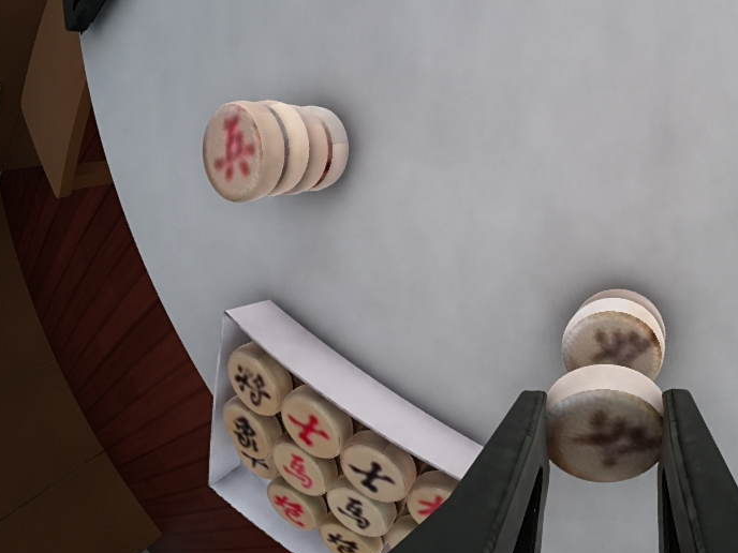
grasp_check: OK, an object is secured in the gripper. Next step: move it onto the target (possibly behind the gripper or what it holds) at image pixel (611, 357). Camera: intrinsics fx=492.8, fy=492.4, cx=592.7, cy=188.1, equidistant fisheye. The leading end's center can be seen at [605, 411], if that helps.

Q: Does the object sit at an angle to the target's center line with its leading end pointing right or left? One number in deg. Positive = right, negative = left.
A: -3.6
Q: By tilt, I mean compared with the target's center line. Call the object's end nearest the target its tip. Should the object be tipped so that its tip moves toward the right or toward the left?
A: Its tip should move toward the right.
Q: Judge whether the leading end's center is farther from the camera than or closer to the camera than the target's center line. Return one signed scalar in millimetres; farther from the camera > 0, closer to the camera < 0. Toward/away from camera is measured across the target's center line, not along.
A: 1.7
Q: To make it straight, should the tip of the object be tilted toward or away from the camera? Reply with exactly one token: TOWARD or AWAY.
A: AWAY
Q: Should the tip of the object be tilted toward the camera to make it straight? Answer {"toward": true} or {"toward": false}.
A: {"toward": false}
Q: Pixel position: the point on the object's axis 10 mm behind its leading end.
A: [603, 441]
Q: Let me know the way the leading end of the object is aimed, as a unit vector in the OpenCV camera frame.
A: [0.05, -0.20, 0.98]
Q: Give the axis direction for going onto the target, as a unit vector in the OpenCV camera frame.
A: [0.10, -0.13, 0.99]
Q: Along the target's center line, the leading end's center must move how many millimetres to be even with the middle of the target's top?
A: 22.7 mm
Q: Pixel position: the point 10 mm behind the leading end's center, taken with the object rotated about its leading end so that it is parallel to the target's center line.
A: [601, 438]
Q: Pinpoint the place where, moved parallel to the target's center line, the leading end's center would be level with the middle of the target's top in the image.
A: [612, 363]
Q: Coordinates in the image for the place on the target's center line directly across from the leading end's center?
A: [604, 405]
